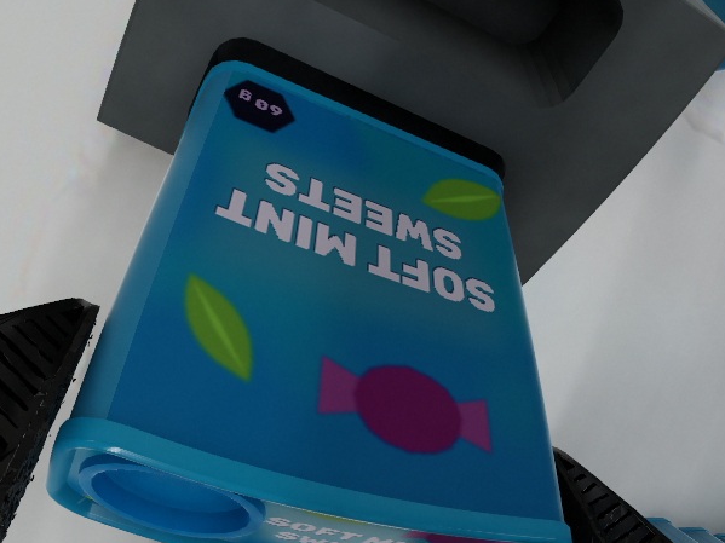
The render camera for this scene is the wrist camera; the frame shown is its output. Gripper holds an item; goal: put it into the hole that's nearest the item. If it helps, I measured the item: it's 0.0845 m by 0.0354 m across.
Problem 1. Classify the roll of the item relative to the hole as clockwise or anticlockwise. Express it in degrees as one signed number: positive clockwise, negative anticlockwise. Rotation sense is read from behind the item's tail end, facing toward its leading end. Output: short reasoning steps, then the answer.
Across its leading end, its midline runs from [193, 104] to [478, 222]
Matched to the hole, that would run from [194, 102] to [477, 223]
So it's rolled about 1° anticlockwise
So: -1
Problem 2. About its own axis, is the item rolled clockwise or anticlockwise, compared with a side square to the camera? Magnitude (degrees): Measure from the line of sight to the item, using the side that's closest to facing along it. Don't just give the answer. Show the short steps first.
Across its leading end, its midline runs from [193, 104] to [478, 222]
Square to the camera, that would run from [186, 153] to [501, 179]
So it's rolled about 22° clockwise
So: clockwise, 22°
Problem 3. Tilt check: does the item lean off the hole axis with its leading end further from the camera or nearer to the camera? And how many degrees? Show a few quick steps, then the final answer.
If it were straight, the item would be seen about 39° from end-on
It's seen about 38° from end-on
Its tail end leans 39 - 38 = 1° nearer to the camera, so its leading end points further from the camera
So: further, 1°
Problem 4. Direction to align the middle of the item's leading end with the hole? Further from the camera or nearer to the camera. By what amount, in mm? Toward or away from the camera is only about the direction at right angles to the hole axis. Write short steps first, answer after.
Leading end at [343, 168], hole at [348, 149]
Gap along the axis ≈ 5.9 mm
Pushed straight in, it lands at [345, 154]
Its miss has a component of 5.6 px further from the camera
Scale that way ≈ 2.96 px/mm
Offset = 5.6 / 2.96 = 1.9 mm
So: nearer, 1.9 mm
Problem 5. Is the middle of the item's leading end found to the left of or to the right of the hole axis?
left
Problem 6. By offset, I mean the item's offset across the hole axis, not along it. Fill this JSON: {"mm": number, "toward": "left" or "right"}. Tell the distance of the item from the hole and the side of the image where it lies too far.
{"mm": 0.7, "toward": "left"}
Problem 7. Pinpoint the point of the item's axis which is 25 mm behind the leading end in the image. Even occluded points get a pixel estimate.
[338, 234]
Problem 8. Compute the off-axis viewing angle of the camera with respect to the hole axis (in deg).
37°
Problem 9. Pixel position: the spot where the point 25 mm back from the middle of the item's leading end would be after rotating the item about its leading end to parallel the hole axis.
[337, 234]
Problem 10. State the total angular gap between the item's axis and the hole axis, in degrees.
1°
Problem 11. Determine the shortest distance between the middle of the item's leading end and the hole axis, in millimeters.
2.0 mm
